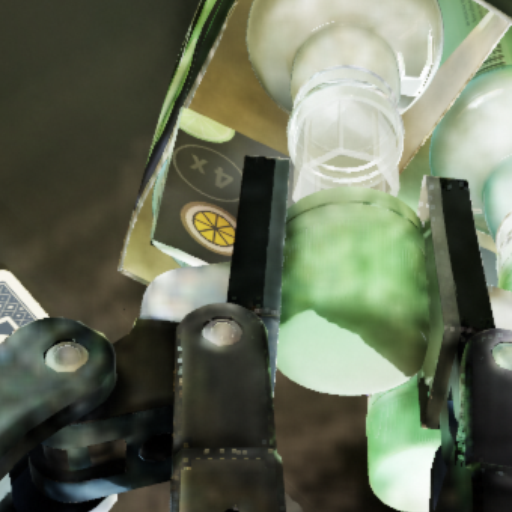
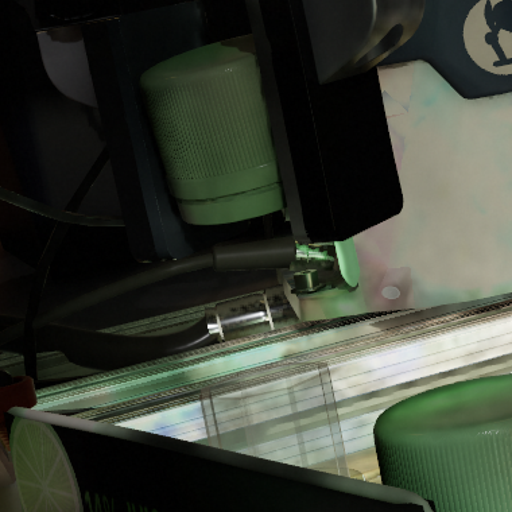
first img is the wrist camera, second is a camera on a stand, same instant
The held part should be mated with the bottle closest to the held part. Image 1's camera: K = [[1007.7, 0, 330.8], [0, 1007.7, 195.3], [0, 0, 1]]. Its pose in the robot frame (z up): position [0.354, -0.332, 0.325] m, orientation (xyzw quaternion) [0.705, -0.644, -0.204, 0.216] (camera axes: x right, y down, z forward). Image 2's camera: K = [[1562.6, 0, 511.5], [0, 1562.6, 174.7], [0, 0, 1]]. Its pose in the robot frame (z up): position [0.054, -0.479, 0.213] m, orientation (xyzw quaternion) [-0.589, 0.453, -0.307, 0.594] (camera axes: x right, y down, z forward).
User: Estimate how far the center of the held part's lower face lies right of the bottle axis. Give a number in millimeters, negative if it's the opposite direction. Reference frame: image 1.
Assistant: 1
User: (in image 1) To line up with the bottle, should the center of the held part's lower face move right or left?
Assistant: Left
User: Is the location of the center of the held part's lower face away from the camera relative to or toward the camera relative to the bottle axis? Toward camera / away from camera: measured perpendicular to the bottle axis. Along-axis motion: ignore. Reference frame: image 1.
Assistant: Toward
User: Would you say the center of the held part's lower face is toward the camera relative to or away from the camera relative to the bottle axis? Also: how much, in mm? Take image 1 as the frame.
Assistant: 9 mm toward
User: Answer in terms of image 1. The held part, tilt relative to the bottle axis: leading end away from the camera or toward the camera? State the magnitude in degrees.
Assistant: 10° toward
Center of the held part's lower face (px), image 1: [350, 239]
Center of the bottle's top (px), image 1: [345, 193]
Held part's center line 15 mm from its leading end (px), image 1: [349, 310]
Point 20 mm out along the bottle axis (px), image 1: [345, 257]
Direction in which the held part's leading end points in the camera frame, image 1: [0.02, -0.71, 0.71]
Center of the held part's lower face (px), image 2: [261, 194]
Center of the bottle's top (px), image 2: [264, 380]
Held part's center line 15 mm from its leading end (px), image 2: [233, 102]
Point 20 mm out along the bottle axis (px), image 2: [238, 250]
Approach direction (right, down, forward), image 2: [0.18, 0.98, 0.11]
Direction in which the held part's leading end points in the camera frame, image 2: [0.24, 0.93, 0.27]
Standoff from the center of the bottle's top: 27 mm
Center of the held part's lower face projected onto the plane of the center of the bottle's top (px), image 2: [295, 363]
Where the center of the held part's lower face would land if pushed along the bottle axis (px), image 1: [349, 153]
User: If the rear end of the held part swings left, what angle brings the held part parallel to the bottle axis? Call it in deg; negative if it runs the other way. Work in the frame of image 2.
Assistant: -6
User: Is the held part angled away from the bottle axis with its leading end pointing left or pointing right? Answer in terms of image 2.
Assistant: Right
